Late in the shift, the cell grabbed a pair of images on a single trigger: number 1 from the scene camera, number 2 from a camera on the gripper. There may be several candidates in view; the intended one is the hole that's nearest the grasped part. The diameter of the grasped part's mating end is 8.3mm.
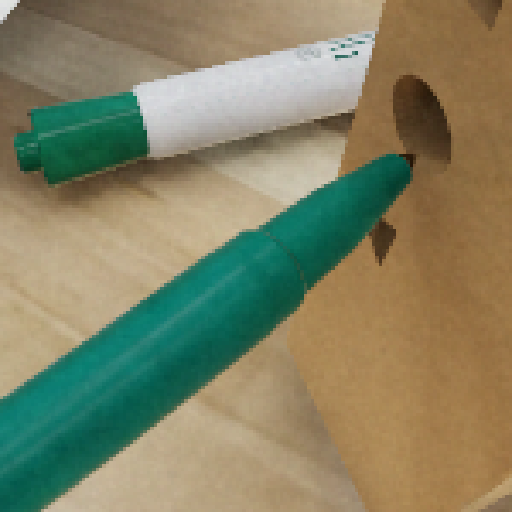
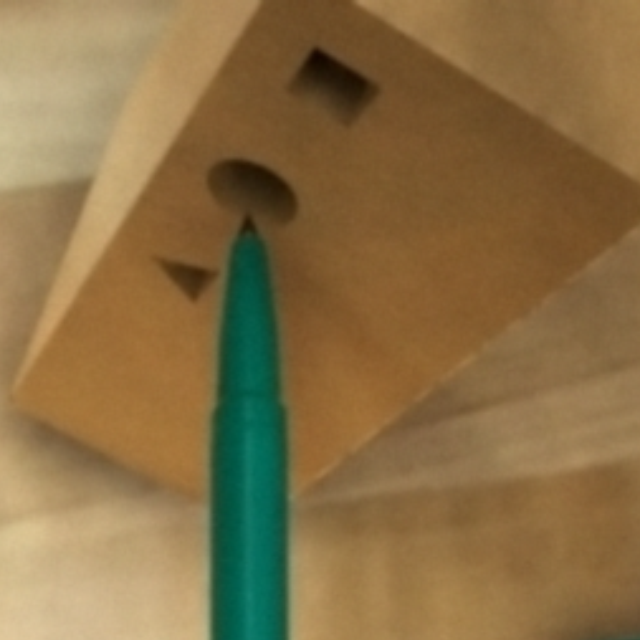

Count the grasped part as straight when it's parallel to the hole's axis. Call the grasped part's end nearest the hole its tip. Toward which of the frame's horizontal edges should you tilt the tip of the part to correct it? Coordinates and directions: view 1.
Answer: Toward the bottom edge

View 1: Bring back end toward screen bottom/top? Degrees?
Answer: Toward screen top, 13.2°

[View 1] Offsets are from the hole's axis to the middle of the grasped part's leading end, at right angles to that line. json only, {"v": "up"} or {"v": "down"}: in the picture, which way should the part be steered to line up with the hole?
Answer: {"v": "up"}

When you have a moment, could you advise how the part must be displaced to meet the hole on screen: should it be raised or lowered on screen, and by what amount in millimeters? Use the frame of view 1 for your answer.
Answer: Raised, 2.3 mm

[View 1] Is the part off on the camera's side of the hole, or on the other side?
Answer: the other side

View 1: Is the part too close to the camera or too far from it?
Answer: Too far

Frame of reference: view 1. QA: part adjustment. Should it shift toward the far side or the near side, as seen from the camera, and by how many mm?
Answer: Near side, 2.4 mm

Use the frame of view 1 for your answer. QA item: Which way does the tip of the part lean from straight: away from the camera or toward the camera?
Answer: The tip leans 17.3° away from the camera.

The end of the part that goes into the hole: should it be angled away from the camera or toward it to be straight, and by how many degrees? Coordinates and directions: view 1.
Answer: Toward the camera, 17.3°
